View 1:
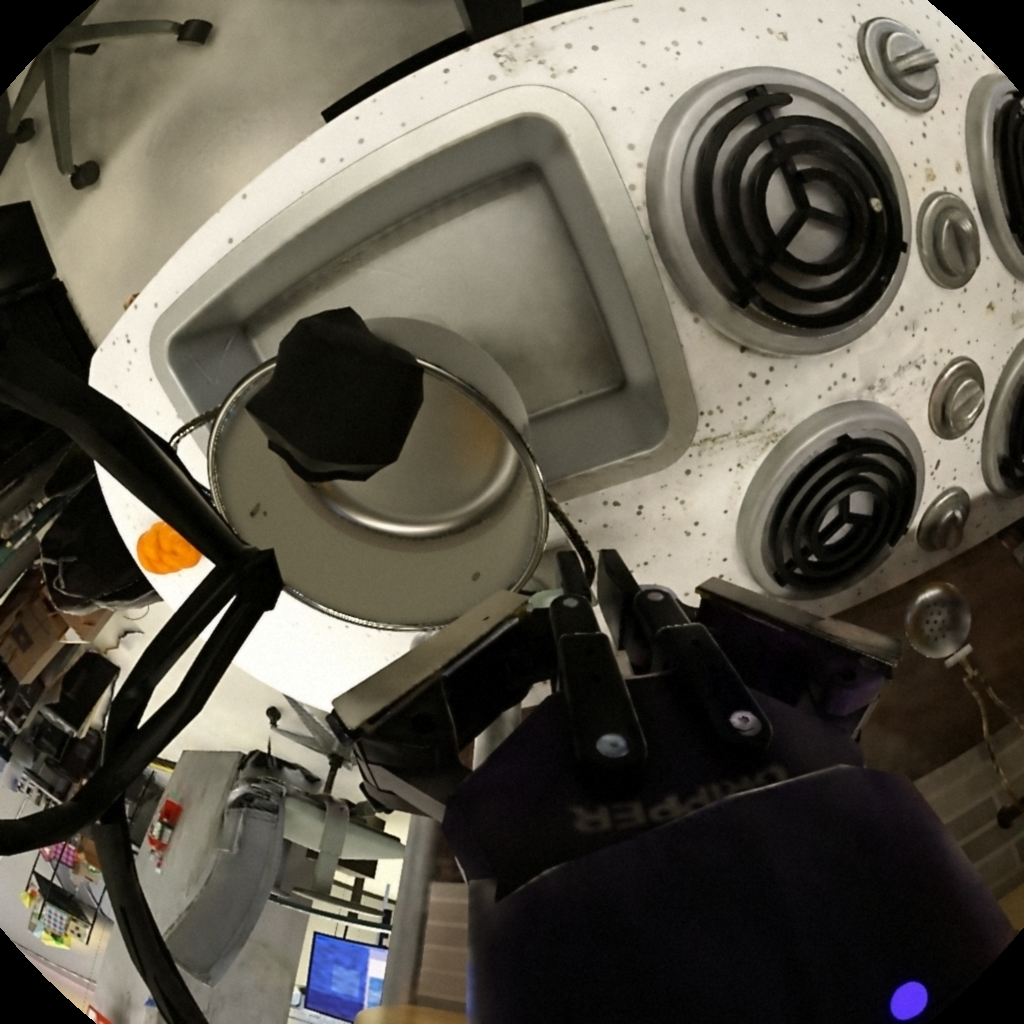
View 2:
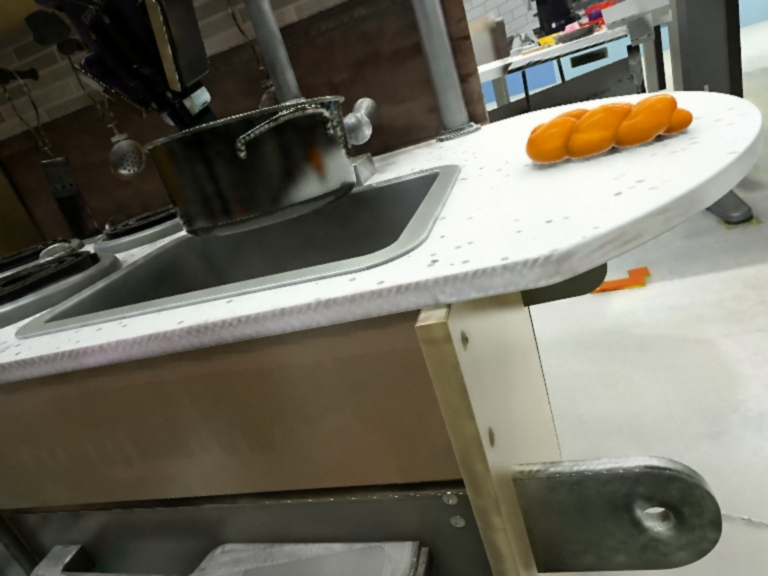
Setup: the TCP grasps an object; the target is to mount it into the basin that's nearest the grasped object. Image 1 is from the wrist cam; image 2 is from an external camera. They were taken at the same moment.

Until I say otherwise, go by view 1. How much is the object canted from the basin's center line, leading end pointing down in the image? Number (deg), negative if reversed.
-5

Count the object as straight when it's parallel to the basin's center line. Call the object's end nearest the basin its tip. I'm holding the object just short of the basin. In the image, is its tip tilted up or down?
Up

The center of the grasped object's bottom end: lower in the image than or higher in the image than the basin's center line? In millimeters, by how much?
Lower, 26.7 mm

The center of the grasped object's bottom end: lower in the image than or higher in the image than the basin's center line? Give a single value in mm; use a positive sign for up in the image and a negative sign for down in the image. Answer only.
-26.7

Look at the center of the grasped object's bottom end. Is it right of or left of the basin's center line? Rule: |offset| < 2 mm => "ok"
Right
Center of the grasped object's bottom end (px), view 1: [402, 436]
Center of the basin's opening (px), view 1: [385, 377]
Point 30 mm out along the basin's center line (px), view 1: [362, 400]
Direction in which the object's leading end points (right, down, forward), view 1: [0.04, -0.63, 0.78]
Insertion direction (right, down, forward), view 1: [0.05, -0.56, 0.83]
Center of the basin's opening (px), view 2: [256, 239]
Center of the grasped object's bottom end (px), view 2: [275, 214]
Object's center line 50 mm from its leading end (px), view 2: [251, 140]
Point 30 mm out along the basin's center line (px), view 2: [237, 194]
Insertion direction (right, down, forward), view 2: [0.29, 0.89, 0.35]
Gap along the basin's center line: 7.1 mm
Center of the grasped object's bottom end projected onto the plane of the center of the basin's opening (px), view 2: [279, 224]
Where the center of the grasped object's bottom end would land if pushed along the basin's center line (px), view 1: [406, 430]

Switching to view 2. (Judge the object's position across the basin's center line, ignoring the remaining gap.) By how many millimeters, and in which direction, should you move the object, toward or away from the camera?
21.5 mm toward the camera

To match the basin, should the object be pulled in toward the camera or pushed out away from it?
Pulled in
